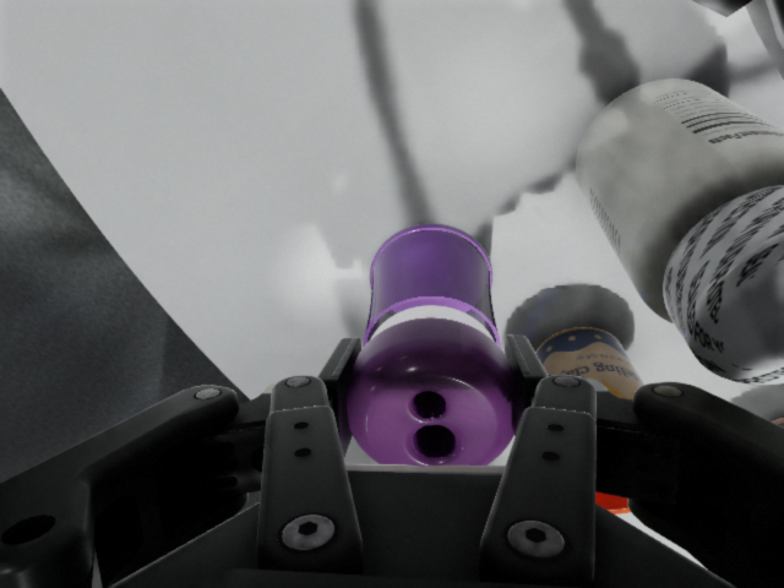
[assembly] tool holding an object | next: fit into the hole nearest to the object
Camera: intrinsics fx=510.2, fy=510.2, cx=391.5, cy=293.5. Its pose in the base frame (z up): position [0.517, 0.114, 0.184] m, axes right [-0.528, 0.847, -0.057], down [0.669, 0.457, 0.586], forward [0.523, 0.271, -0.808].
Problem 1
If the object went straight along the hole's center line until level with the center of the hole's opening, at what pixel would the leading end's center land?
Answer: [431, 345]
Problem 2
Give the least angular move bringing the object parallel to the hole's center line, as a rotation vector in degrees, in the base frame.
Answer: [-5, 7, 0]
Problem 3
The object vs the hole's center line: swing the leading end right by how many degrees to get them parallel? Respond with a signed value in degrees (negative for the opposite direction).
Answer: 0
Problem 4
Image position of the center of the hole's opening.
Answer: [431, 351]
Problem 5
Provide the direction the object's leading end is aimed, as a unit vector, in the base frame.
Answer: [0.12, 0.09, -0.99]
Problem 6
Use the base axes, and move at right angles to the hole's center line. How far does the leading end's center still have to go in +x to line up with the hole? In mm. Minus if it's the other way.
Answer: 2.2
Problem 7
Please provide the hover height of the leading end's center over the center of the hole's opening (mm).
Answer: 8.2 mm
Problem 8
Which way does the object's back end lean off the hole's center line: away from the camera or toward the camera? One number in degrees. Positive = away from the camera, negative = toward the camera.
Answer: -9
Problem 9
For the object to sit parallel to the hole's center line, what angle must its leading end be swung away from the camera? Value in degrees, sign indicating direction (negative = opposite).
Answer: -9
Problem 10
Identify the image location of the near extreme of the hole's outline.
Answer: [430, 299]
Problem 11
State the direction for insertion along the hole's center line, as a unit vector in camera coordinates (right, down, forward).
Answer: [0.06, -0.59, 0.81]
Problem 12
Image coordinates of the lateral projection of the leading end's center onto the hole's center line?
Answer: [431, 369]
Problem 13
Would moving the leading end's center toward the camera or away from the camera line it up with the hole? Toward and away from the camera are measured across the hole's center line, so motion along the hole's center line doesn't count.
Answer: away
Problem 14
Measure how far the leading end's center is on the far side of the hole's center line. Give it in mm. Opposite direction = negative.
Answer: -2.5
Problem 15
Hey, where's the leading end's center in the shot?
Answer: [431, 363]
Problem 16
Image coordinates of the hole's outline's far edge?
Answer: [431, 396]
